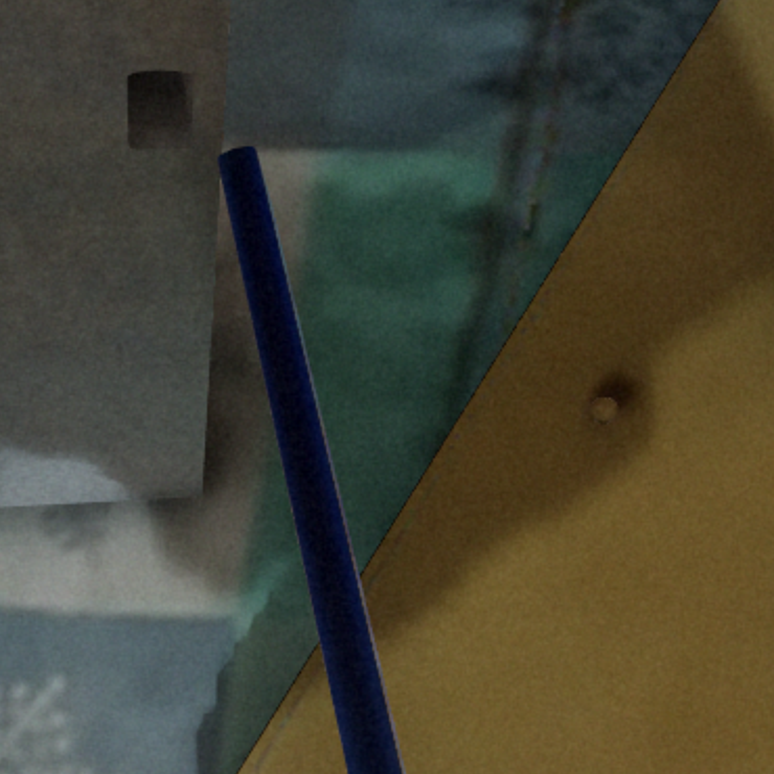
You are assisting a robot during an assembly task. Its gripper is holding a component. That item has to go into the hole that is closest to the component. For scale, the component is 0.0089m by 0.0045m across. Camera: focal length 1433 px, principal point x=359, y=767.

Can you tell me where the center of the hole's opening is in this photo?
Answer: x=160, y=111

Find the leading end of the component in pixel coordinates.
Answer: x=244, y=179

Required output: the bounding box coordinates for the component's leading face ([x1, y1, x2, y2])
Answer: [214, 141, 272, 216]

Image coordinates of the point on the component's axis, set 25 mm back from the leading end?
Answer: x=280, y=340

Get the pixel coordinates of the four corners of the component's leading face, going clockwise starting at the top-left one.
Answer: x=214, y=152, x=254, y=141, x=272, y=205, x=234, y=216

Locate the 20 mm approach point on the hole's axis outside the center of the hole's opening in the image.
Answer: x=177, y=262

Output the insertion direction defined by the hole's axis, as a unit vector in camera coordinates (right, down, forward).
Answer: [-0.13, -0.94, 0.31]

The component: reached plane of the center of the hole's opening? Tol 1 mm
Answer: No

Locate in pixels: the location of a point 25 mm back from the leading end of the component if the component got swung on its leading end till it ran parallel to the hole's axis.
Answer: x=269, y=370

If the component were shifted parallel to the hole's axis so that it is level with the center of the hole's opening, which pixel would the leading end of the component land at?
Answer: x=238, y=136

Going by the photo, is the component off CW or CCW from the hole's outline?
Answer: It's off 16° CCW.

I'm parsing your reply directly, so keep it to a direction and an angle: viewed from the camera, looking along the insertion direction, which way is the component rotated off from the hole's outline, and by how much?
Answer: counterclockwise 16°

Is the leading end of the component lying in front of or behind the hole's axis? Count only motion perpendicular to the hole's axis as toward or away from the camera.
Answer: Behind

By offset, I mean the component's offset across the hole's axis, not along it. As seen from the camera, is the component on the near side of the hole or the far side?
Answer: far

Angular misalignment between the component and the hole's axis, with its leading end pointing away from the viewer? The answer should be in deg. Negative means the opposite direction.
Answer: 10

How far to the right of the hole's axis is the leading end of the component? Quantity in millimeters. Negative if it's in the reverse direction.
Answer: 8

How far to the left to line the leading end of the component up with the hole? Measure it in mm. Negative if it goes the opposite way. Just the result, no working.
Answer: 8

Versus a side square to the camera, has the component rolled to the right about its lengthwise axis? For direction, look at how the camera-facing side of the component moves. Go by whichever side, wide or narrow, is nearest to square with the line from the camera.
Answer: No

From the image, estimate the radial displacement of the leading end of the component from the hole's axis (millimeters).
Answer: 10
